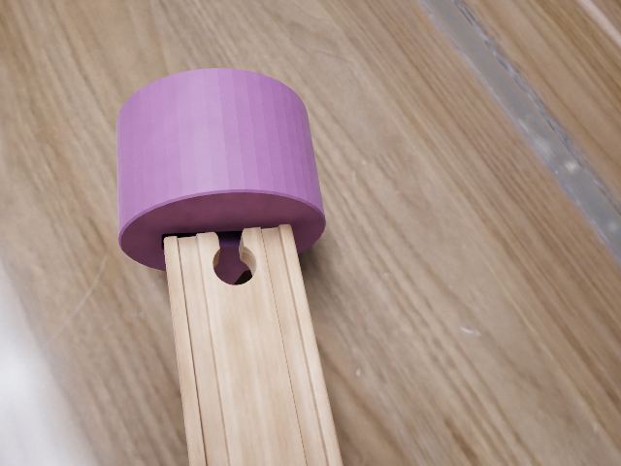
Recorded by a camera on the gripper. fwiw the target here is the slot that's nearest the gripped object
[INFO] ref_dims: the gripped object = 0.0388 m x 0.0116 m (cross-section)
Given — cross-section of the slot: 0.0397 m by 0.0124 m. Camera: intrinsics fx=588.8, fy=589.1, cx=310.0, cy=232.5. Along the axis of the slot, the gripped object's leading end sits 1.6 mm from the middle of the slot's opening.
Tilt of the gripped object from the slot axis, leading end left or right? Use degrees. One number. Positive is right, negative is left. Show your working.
Leading end at [227, 237]
50 mm back along its center line: [255, 399]
If it were straight, that would be at [244, 401]
The difference has a component of 11.2 px right
At about 3.64 px/mm, that's 11.2 / 3.64 = 3.1 mm
Its tail end leans asin(3.1 / 50) = 4° that way, so its leading end points left
Final answer: -4
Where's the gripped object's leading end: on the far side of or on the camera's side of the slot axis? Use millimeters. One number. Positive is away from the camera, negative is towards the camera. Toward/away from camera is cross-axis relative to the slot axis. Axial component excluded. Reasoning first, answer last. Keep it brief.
Leading end at [227, 237], slot at [225, 239]
Gap along the axis ≈ 1.6 mm
Pushed straight in, it lands at [227, 232]
Its miss has a component of 6.5 px towards the camera
Scale that way ≈ 1.26 px/mm
Offset = 6.5 / 1.26 = 5.2 mm
Final answer: -5.2
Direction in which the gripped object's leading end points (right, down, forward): [-0.21, -0.89, 0.40]
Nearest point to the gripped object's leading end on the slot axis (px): [225, 243]
